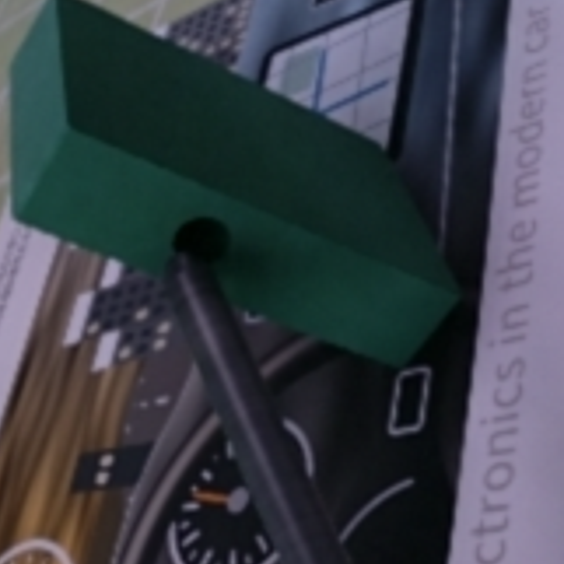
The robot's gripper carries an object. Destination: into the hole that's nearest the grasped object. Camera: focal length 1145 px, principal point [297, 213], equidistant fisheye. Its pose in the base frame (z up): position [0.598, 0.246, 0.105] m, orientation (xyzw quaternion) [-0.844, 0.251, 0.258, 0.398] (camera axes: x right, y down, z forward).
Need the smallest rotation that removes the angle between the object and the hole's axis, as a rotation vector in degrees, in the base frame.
[-14, 0, 0]

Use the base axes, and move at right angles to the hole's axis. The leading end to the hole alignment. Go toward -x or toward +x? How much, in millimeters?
2.8 mm +x

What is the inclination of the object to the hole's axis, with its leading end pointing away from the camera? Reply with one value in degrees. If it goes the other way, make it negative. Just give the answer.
-12

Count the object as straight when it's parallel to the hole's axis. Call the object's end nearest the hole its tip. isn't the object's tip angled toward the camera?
yes

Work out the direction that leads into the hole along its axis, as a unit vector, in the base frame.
[0.00, 1.00, 0.00]

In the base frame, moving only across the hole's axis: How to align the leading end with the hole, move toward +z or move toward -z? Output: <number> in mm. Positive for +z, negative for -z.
-0.9

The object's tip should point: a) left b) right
b

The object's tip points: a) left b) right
a

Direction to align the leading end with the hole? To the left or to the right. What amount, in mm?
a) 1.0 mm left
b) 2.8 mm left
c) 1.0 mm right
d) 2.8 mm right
d

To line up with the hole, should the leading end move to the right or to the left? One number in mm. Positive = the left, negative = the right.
-2.8

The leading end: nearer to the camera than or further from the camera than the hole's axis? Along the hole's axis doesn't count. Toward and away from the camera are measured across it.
further

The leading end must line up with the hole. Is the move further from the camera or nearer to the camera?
nearer

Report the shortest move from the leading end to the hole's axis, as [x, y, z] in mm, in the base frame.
[2.8, 0.0, -0.9]
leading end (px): [182, 263]
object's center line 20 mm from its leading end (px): [241, 398]
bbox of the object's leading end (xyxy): [161, 247, 202, 278]
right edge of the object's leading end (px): [201, 256]
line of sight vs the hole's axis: 37°
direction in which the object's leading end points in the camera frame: [-0.37, -0.67, 0.65]
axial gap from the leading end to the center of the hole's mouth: 2.1 mm
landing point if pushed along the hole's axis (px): [179, 252]
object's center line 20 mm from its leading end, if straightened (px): [210, 381]
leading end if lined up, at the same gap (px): [204, 252]
